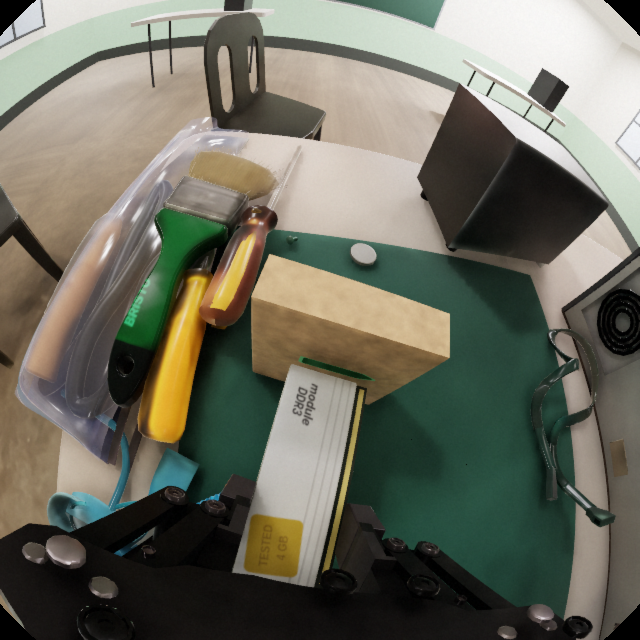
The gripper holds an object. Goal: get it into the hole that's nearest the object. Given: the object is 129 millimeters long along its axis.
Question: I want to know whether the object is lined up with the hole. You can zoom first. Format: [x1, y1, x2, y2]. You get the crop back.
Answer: [140, 270, 510, 640]
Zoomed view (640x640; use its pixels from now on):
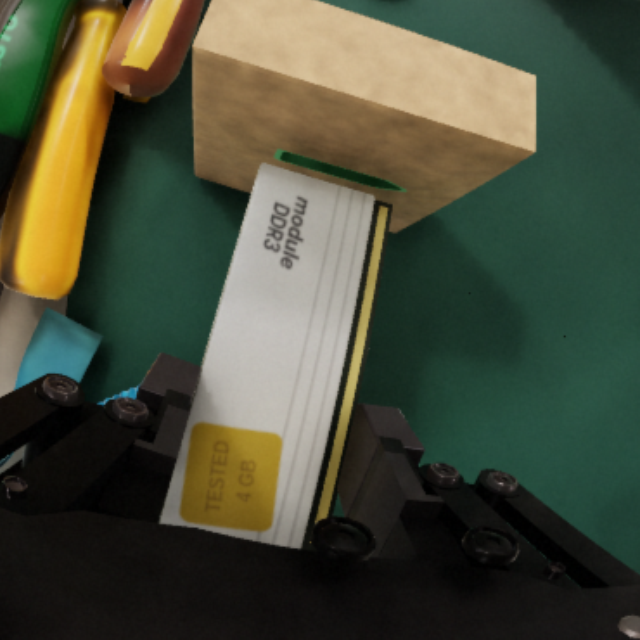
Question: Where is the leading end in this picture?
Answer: (327, 186)
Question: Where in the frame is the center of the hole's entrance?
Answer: (342, 173)
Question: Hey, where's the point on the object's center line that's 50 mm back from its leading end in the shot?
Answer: (273, 415)
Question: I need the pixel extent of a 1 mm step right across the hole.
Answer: 4.0
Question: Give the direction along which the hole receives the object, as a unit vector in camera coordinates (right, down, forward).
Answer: [0.23, -0.85, 0.48]
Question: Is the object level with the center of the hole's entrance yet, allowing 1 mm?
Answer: no
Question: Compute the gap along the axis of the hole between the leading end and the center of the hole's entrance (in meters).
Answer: 0.0086 m
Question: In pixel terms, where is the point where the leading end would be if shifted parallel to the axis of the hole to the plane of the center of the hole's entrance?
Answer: (335, 151)
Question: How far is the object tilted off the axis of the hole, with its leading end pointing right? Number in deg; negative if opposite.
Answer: -1
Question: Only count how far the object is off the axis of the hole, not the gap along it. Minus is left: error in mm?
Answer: -2.8 mm
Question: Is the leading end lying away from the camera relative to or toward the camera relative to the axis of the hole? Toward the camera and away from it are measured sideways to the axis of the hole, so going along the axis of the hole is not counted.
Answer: toward
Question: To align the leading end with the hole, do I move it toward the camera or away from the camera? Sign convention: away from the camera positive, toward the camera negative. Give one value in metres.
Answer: 0.0131
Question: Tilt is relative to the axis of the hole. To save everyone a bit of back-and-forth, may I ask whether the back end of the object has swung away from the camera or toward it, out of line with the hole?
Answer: Toward
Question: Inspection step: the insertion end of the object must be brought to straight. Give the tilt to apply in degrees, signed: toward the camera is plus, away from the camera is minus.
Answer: 7°
